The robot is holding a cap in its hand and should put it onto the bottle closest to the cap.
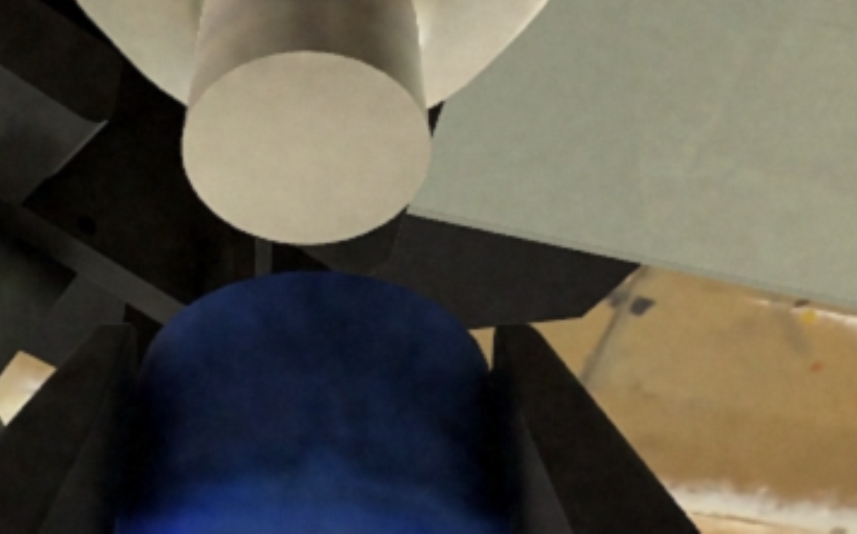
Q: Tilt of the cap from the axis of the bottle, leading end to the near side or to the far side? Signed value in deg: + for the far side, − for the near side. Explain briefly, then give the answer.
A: Leading end at [315, 394]
10 mm back along its center line: [314, 519]
If it were straight, that would be at [314, 516]
The difference has a component of 2.9 px to the far side
At about 8.95 px/mm, that's 2.9 / 8.95 = 0.3 mm
Its tail end leans asin(0.3 / 10) = 2° that way, so its leading end points to the near side
Answer: -2
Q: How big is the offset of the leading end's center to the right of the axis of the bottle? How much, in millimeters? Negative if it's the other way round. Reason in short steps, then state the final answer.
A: Leading end at [315, 394], bottle at [306, 152]
Gap along the axis ≈ 24.6 mm
Pushed straight on, it lands at [317, 173]
Its miss has a component of 11.5 px right
Scale that way ≈ 10.26 px/mm
Offset = 11.5 / 10.26 = 1.1 mm
Answer: 1.1
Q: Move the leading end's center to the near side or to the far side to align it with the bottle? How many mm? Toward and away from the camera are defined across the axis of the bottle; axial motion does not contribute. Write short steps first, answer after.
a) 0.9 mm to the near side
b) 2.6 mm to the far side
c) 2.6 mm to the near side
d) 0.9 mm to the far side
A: Leading end at [315, 394], bottle at [306, 152]
Gap along the axis ≈ 24.6 mm
Pushed straight on, it lands at [317, 173]
Its miss has a component of 20.9 px to the far side
Scale that way ≈ 7.91 px/mm
Offset = 20.9 / 7.91 = 2.6 mm
Answer: c
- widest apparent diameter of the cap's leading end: 353 px
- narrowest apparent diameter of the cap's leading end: 234 px
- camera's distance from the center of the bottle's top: 12.6 cm
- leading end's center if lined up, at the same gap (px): [301, 371]
